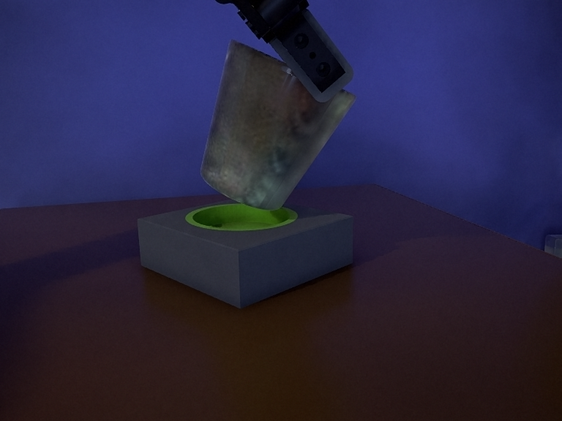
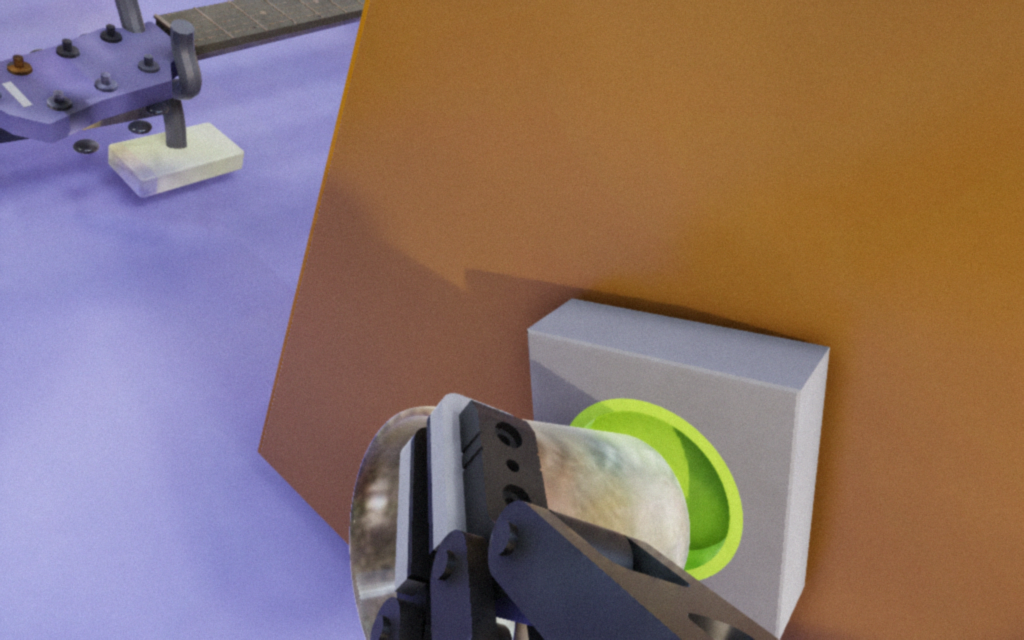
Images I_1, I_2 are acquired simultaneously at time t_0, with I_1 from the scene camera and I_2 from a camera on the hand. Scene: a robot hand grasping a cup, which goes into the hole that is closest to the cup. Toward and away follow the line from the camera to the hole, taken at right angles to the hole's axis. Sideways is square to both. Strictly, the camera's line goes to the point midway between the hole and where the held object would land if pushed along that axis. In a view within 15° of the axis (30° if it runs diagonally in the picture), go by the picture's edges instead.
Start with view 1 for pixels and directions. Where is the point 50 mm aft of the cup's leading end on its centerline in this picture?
x=274, y=110
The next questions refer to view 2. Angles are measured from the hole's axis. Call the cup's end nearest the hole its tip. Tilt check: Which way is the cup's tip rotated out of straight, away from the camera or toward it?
The tip is rotated 10.2° away from the camera.
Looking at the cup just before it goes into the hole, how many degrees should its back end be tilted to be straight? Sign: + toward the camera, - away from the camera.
-10.2°
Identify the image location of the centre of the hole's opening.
x=645, y=493
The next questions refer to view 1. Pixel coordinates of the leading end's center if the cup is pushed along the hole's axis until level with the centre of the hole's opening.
x=241, y=216
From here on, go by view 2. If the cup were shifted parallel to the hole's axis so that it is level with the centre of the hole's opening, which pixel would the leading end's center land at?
x=648, y=492
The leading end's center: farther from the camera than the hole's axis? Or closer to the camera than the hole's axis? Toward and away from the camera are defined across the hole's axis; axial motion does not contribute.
Closer
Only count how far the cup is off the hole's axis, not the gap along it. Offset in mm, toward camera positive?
1 mm
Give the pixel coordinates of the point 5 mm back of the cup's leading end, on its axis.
x=615, y=521
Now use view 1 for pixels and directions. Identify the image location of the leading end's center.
x=240, y=190
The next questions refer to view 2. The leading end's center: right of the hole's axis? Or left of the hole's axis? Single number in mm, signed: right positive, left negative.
1
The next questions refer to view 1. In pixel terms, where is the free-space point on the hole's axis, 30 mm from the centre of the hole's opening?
x=239, y=165
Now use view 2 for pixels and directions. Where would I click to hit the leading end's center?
x=626, y=519
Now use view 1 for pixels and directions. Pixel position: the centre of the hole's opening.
x=241, y=215
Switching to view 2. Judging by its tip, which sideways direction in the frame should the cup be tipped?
Left
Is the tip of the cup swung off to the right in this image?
Yes.
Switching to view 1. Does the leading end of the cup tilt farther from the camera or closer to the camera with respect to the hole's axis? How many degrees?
Farther, 5.8°
